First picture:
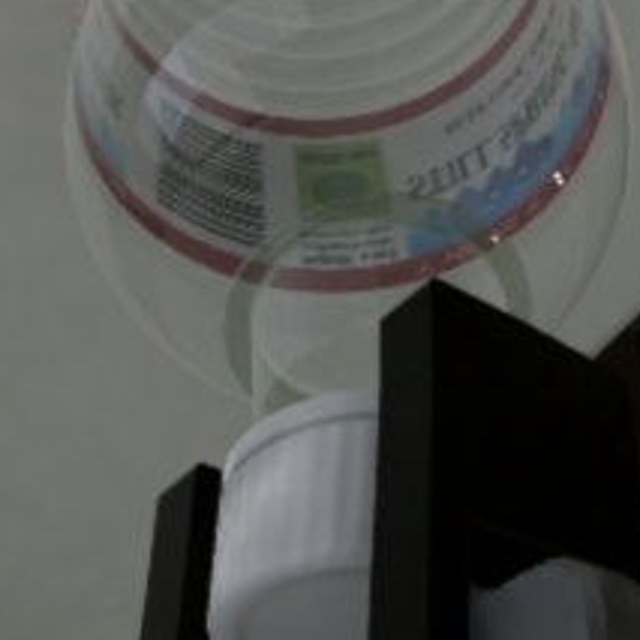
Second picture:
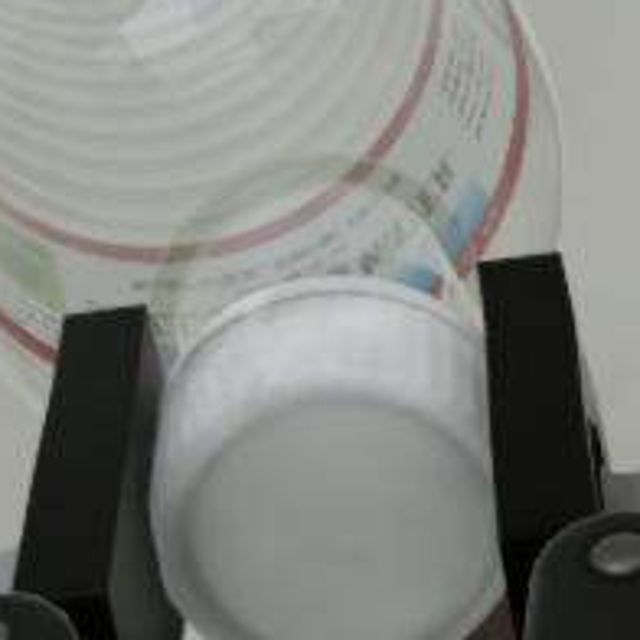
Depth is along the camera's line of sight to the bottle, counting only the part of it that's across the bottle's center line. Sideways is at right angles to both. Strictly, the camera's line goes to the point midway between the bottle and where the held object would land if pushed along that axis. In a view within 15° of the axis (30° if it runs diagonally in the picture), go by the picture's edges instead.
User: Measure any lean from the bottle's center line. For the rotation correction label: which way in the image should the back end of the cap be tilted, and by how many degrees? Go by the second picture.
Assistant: Right, 13°
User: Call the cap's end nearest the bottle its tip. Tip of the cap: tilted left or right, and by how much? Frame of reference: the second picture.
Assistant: Right by 13°
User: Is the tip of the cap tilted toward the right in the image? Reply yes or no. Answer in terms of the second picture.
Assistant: yes
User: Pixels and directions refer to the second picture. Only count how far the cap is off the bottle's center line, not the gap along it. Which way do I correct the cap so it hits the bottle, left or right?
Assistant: right
